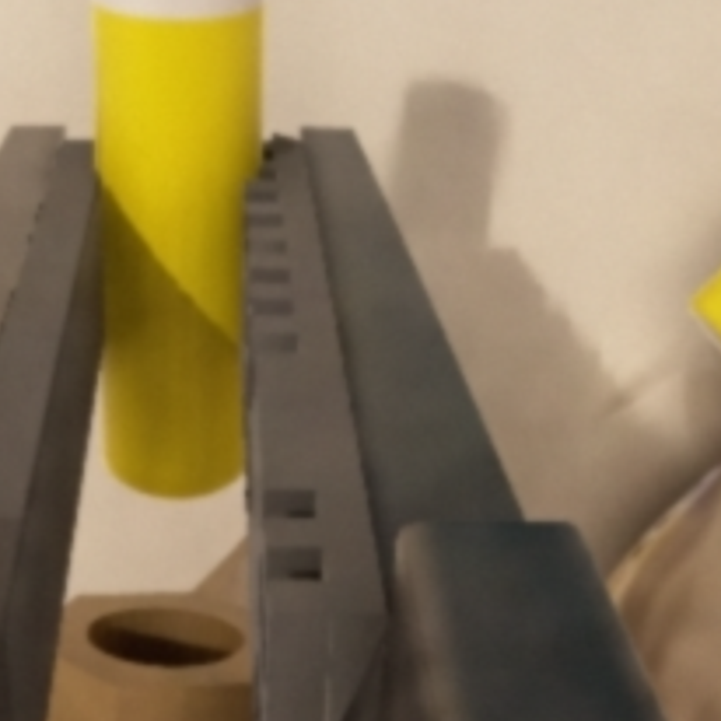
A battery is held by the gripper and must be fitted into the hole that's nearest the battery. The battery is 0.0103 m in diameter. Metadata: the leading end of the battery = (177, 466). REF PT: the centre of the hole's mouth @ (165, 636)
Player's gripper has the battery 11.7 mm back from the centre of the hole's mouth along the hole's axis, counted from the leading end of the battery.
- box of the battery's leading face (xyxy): [102, 427, 252, 508]
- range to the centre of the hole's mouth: 10.3 cm
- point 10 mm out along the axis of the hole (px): (172, 498)
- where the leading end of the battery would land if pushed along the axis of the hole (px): (168, 624)
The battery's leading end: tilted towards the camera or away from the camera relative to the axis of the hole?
away
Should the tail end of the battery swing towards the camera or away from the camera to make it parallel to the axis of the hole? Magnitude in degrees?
away, 17.1°
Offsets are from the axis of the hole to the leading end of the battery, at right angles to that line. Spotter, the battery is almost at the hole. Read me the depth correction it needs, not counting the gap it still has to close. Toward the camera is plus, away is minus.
+2 mm
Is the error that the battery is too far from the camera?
Yes
